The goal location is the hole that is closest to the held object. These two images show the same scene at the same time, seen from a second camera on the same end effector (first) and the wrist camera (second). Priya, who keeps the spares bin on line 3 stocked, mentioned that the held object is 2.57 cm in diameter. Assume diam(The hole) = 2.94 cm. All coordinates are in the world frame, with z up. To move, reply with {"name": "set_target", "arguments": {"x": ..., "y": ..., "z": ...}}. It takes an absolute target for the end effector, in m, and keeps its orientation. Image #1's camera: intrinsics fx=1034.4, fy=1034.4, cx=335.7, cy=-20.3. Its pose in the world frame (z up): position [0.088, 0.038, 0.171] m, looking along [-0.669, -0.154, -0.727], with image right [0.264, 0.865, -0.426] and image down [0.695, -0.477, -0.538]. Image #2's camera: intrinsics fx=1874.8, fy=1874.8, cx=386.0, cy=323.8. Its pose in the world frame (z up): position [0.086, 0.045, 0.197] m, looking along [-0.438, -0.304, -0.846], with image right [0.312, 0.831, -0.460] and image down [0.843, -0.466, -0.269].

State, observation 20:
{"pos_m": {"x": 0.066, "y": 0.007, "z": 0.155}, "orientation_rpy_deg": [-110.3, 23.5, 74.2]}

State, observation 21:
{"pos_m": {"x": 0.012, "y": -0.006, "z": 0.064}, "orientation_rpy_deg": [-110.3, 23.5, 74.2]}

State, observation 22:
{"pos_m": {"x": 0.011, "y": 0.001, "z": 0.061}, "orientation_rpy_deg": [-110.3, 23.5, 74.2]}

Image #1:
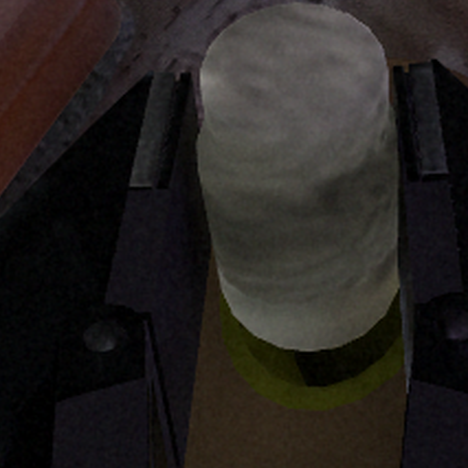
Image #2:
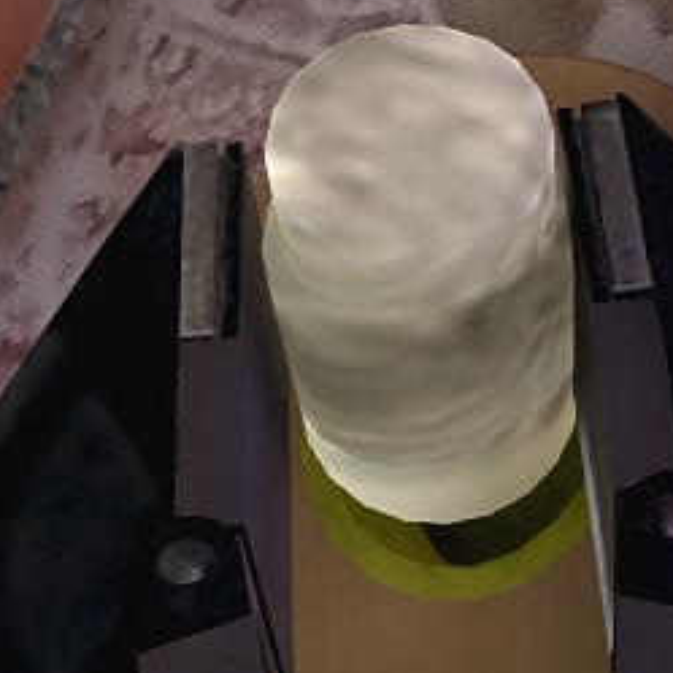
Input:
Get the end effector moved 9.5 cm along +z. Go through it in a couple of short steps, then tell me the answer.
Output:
Now at {"x": 0.011, "y": 0.001, "z": 0.061}
Move by {"x": 0.000, "y": 0.000, "z": 0.095}
x: 0.011 + 0.000 = 0.011
y: 0.001 + 0.000 = 0.001
z: 0.061 + 0.095 = 0.156
Answer: {"name": "set_target", "arguments": {"x": 0.011, "y": 0.001, "z": 0.156}}
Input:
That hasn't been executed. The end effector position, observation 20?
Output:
{"x": 0.066, "y": 0.007, "z": 0.155}
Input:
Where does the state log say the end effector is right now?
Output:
{"x": 0.011, "y": 0.001, "z": 0.061}
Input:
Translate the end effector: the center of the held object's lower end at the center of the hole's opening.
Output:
{"name": "set_target", "arguments": {"x": 0.011, "y": 0.001, "z": 0.056}}
